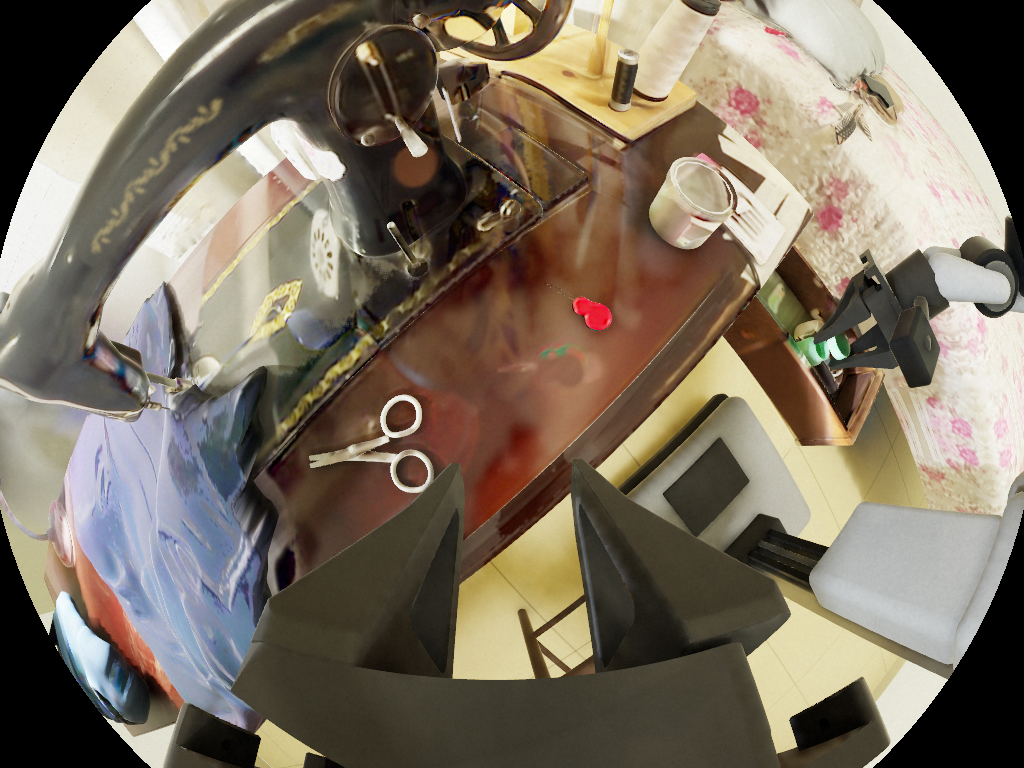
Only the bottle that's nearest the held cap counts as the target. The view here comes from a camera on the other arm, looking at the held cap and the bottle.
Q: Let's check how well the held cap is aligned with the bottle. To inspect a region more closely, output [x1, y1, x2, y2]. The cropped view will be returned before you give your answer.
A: [780, 310, 880, 410]
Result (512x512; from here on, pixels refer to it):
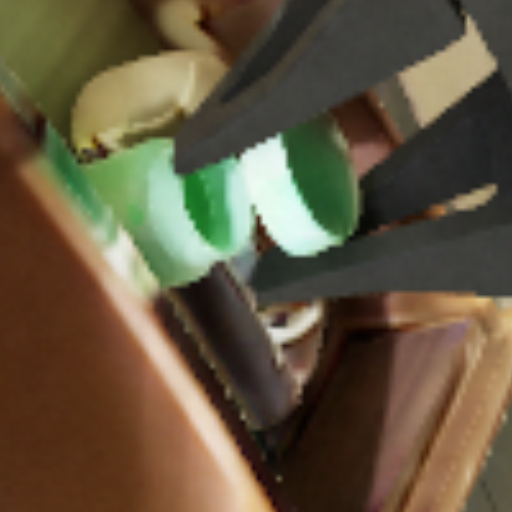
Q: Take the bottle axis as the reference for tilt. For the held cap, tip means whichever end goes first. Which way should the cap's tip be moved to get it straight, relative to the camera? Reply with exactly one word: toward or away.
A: away
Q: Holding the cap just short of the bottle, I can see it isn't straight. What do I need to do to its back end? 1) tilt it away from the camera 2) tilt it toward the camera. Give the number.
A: 2
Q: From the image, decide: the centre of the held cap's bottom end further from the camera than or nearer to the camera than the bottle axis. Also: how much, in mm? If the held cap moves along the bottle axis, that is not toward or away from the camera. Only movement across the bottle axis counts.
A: 0.9 mm further
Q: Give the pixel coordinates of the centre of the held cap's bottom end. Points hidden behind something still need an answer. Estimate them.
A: (281, 182)
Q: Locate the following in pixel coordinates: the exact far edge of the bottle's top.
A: (251, 184)
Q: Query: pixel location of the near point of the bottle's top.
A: (182, 207)
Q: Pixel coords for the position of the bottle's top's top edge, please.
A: (199, 134)
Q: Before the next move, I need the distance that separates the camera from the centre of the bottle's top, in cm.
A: 41.5 cm
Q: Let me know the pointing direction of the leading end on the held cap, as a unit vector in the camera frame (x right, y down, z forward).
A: [-0.11, 0.25, 0.96]
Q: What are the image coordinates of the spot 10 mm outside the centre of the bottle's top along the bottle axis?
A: (250, 184)
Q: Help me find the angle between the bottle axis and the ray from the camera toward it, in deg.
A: 50
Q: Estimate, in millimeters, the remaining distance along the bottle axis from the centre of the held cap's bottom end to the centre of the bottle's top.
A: 17.6 mm
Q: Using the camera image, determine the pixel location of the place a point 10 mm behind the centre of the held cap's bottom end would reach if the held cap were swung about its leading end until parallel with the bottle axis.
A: (316, 171)
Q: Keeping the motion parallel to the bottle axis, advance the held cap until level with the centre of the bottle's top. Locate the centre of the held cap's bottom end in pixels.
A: (222, 202)
